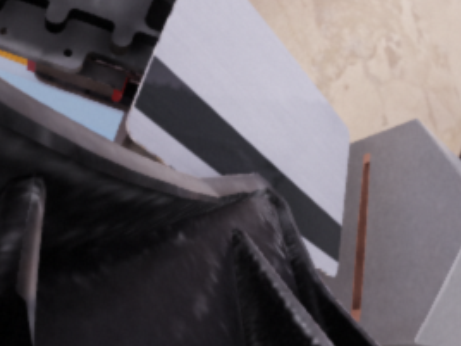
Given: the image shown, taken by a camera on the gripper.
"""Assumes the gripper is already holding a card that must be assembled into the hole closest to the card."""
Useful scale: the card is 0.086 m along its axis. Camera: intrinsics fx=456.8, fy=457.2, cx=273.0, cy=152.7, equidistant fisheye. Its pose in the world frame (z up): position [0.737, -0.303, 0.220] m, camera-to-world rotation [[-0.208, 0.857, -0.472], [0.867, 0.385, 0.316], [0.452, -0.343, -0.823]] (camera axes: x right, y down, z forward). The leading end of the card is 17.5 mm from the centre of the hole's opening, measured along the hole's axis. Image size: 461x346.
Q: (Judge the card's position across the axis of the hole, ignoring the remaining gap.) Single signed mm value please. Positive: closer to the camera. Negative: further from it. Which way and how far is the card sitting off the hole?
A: 1.9
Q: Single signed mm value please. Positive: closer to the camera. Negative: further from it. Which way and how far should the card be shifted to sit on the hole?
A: -1.9
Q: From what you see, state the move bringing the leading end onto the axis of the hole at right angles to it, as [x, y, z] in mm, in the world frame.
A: [4.6, -1.2, -4.7]
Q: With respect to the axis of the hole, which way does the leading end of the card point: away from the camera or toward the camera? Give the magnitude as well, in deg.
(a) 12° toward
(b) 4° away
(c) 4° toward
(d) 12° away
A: d
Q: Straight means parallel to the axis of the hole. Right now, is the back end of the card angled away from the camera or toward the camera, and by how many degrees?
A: Toward the camera, 12 degrees
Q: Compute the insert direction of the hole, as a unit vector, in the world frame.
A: [-0.04, 0.96, -0.27]
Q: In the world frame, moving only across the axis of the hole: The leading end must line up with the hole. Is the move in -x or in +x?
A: +x
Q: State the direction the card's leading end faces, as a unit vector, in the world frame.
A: [-0.01, 0.86, -0.51]
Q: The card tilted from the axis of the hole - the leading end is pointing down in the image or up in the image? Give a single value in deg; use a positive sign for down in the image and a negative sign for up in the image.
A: 8
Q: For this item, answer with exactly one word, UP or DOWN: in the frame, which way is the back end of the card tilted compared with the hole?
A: UP
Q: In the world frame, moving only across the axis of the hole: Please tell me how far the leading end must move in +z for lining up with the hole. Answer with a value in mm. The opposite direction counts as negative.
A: -4.7
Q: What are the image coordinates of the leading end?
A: (343, 200)
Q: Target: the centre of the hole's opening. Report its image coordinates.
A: (361, 232)
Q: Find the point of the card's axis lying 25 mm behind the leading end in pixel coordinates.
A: (308, 164)
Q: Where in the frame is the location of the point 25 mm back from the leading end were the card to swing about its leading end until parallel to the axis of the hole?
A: (290, 169)
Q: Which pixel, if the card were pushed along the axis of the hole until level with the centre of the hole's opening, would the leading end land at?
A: (373, 218)
